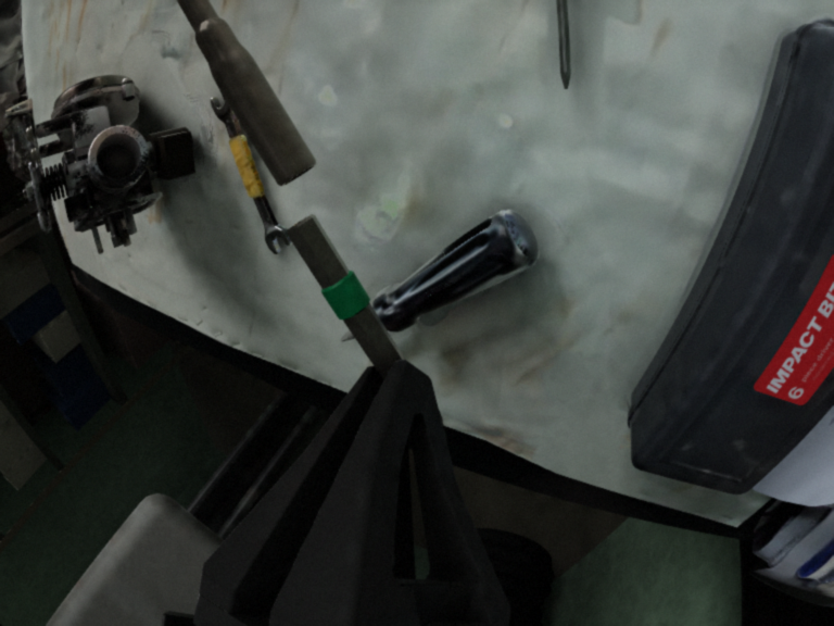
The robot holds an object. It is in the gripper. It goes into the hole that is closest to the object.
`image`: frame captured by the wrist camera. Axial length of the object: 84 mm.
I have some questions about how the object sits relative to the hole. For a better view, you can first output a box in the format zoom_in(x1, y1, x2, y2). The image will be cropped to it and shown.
zoom_in(180, 150, 390, 360)
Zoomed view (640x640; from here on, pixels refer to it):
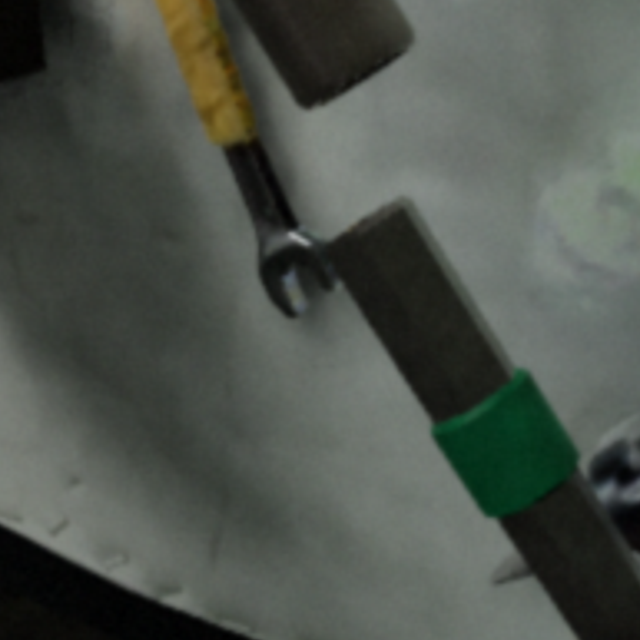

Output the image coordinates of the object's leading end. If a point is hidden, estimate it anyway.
[363, 219]

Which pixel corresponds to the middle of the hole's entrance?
[362, 77]

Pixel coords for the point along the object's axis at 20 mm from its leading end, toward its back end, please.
[484, 410]

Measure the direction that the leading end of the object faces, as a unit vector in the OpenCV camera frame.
[-0.48, -0.80, -0.36]

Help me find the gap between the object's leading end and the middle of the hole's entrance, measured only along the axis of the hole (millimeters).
10.8

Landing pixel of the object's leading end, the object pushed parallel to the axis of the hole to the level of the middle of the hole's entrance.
[297, 114]

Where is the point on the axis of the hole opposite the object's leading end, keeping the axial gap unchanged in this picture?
[425, 176]

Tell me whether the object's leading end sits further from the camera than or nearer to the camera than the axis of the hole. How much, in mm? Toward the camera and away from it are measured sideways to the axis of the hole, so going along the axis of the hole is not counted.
Hard to tell from this view: somewhere between 8.0 mm nearer and 10.0 mm further. I'd look again from closer, or from another side.

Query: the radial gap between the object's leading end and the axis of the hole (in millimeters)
8.8
